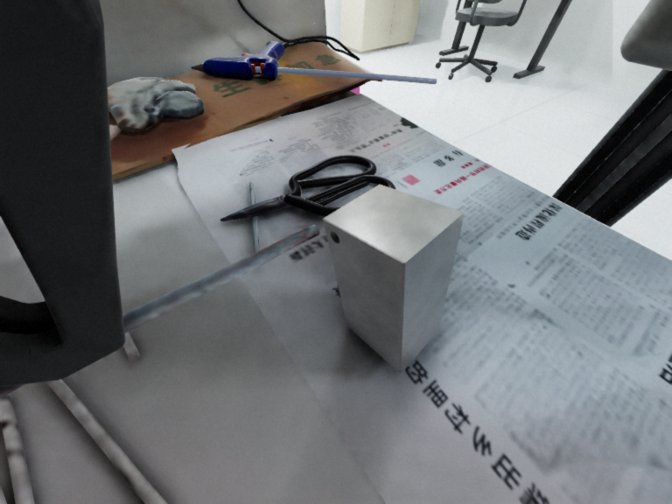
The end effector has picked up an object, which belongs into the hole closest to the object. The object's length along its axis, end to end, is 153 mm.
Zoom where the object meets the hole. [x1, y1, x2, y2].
[260, 180, 370, 290]
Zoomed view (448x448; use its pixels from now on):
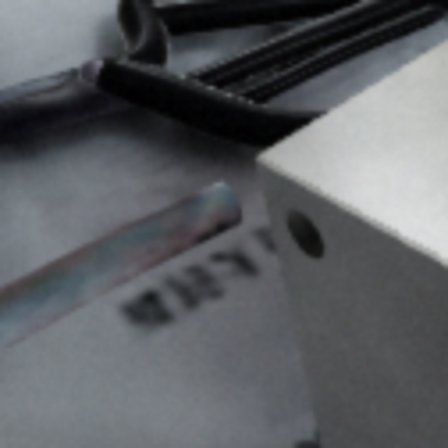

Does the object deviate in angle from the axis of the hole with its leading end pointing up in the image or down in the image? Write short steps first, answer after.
Leading end at (229, 203)
10 mm back along its center line: (145, 246)
If it were straight, that would be at (147, 254)
The difference has a component of 7.7 px up in the image
At about 10.68 px/mm, that's 7.7 / 10.68 = 0.7 mm
Its back end leans asin(0.7 / 10) = 4° that way, so its leading end points down in the image
So: down

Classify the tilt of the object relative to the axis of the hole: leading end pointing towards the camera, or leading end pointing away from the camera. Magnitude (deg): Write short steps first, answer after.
Leading end at (229, 203)
10 mm back along its center line: (145, 246)
If it were straight, that would be at (147, 254)
The difference has a component of 2.3 px towards the camera
At about 3.32 px/mm, that's 2.3 / 3.32 = 0.7 mm
Its back end leans asin(0.7 / 10) = 4° that way, so its leading end points away from the camera
So: away, 4°

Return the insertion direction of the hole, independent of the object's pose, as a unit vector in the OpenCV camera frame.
[0.75, -0.52, 0.41]

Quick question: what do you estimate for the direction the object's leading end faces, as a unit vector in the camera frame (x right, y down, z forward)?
[0.76, -0.45, 0.48]

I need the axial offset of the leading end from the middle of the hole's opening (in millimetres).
5.7 mm

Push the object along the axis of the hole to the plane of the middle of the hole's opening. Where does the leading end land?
(273, 175)
